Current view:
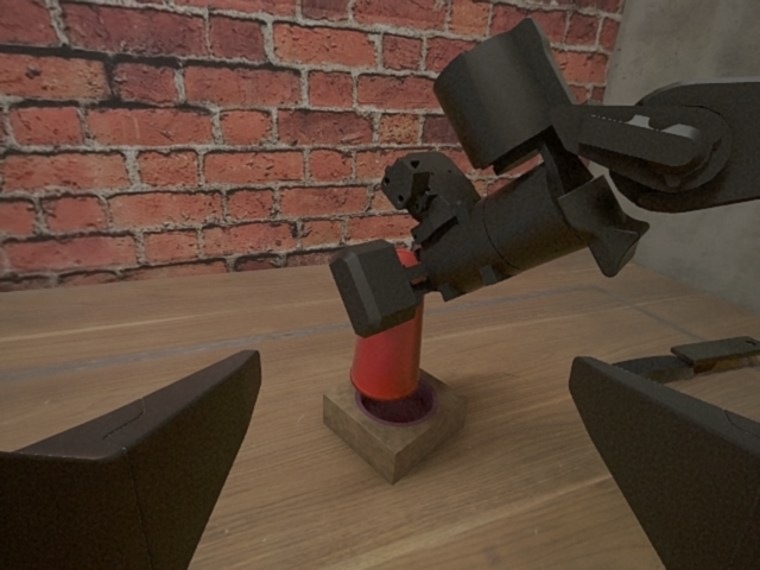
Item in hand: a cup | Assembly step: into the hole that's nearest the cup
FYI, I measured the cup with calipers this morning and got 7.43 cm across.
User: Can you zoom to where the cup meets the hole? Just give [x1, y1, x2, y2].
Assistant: [310, 280, 480, 450]
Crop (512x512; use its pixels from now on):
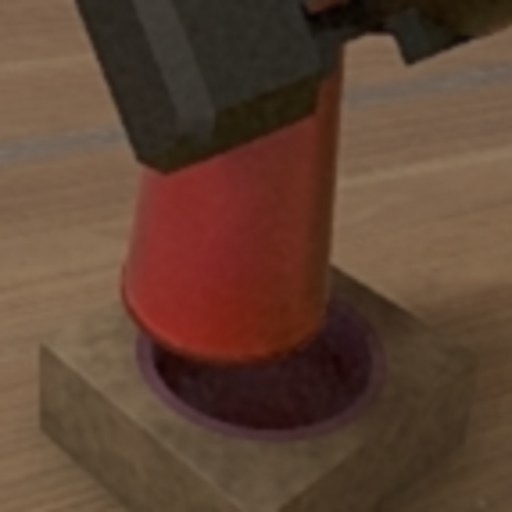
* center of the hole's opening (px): (261, 349)
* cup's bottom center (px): (225, 290)
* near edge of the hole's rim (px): (256, 429)
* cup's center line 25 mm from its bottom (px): (231, 234)
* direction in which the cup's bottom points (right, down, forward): [-0.09, 0.88, 0.47]
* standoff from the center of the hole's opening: 24 mm
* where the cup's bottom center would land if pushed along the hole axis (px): (220, 344)
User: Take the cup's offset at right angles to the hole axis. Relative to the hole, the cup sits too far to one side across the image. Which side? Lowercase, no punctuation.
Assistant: left
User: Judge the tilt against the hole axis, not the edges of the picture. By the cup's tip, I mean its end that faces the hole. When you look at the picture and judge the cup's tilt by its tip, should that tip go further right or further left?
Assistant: The tip should go further right.
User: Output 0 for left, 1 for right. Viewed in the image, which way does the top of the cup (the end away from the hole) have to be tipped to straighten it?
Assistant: 0
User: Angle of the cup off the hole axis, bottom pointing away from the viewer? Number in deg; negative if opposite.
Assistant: 4
